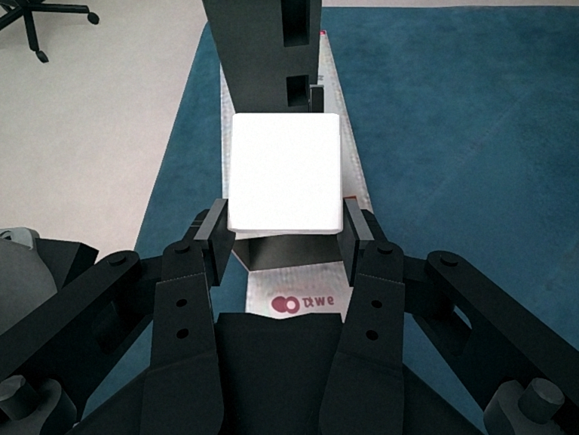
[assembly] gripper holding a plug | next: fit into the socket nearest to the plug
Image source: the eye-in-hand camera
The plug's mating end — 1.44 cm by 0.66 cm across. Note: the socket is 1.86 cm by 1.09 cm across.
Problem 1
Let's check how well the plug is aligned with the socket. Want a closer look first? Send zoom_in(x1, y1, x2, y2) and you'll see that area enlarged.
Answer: zoom_in(260, 30, 430, 200)
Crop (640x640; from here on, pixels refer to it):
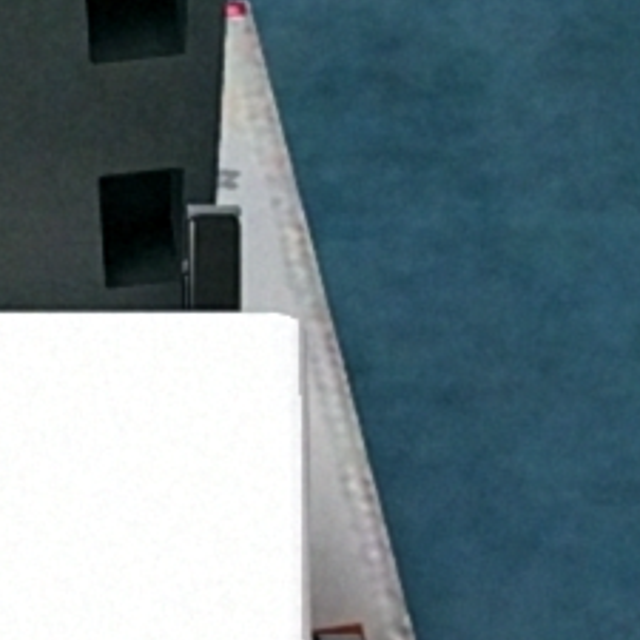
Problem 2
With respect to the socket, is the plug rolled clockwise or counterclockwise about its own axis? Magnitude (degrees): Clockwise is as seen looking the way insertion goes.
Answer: clockwise, 1°
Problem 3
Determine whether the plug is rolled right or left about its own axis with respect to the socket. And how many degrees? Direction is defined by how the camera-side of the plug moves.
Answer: right, 1°
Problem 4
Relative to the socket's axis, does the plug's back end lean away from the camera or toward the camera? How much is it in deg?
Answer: away, 16°
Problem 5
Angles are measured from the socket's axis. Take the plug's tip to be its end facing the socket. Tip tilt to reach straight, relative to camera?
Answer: 16° away from the camera.
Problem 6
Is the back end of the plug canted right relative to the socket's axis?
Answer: no
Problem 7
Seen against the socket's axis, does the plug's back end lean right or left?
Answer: left
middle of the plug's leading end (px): (210, 235)
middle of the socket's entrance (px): (142, 231)
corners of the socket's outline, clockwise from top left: (97, 176), (183, 166), (181, 280), (105, 289)
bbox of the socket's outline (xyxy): [97, 166, 183, 289]
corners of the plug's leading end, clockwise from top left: (187, 202), (241, 202), (230, 264), (182, 264)
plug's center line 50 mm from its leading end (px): (210, 611)
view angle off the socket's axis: 43°
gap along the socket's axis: 3.3 mm
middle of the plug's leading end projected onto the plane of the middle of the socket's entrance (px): (206, 216)
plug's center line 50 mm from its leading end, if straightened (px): (272, 562)
